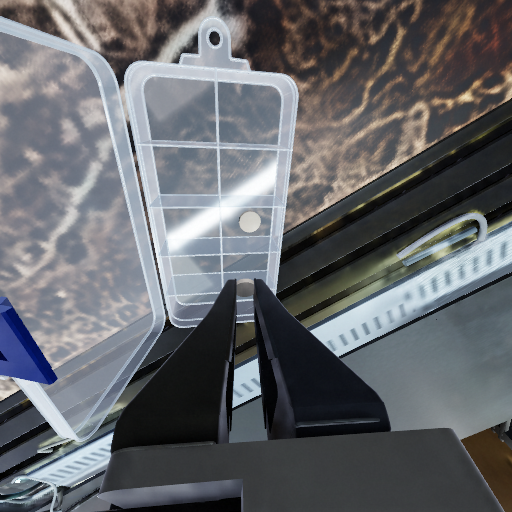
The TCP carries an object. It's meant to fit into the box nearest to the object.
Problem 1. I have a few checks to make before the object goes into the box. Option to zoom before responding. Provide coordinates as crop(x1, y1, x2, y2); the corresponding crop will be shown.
crop(190, 220, 310, 340)
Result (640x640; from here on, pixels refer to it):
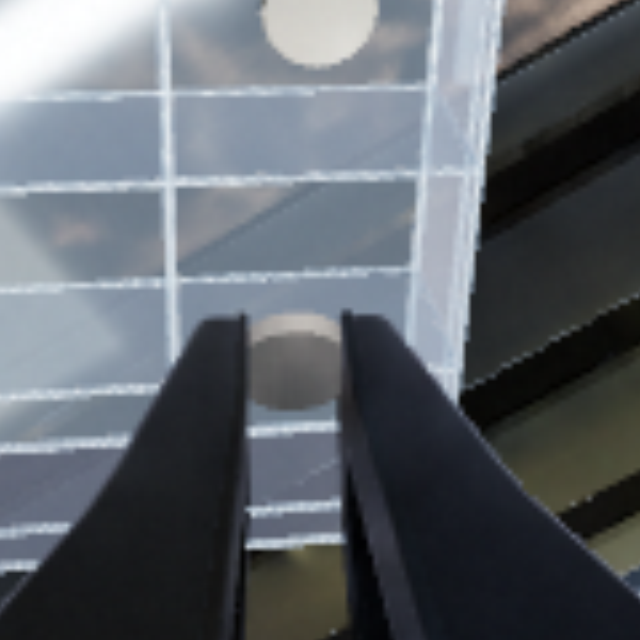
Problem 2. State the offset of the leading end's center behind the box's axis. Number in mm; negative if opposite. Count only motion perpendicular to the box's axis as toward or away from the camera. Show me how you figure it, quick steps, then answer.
Leading end at (292, 343), box at (324, 281)
Gap along the axis ≈ 6.2 mm
Pushed straight in, it lands at (285, 307)
Its miss has a component of 16.1 px away from the viewer
Scale that way ≈ 7.85 px/mm
Offset = 16.1 / 7.85 = 2.1 mm
Answer: 2.1
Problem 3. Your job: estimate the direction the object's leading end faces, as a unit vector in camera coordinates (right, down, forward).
[-0.08, -0.67, 0.73]
